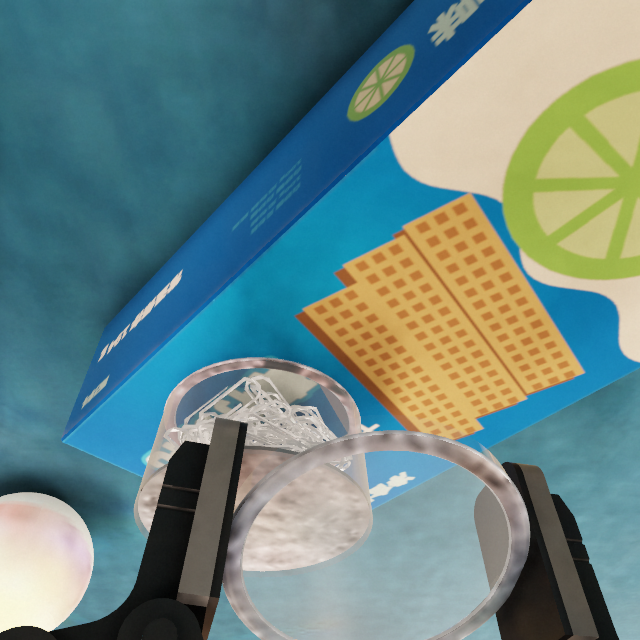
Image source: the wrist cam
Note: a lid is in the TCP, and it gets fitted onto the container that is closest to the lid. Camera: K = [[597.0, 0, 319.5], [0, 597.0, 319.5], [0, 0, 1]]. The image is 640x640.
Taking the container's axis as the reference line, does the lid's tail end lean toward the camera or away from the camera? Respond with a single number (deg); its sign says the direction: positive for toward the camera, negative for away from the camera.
18
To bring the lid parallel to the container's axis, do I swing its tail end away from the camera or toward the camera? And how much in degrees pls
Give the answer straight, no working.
Away, 18°
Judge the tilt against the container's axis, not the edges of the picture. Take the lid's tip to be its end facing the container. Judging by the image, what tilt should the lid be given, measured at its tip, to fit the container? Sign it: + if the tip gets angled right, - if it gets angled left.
4°
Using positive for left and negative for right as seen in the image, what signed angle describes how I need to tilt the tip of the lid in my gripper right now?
-4°
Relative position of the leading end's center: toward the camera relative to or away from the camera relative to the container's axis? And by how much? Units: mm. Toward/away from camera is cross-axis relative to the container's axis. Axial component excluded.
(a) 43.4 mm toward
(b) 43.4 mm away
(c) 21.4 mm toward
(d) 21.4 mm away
c
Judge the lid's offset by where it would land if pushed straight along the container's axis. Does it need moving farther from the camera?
Yes.
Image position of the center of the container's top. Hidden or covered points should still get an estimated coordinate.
(254, 518)
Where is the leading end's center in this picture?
(372, 540)
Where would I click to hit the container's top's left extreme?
(136, 517)
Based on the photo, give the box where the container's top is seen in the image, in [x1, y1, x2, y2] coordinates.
[134, 447, 373, 572]
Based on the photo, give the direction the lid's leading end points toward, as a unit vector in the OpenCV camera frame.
[-0.08, -0.41, 0.91]
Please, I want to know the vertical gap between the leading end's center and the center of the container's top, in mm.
16.8 mm
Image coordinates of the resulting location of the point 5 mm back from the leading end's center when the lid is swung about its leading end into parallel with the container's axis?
(374, 563)
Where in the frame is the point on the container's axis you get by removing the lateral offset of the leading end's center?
(249, 586)
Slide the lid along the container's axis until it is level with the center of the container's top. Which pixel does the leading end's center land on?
(367, 469)
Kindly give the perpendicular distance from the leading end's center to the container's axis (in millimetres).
34.0 mm
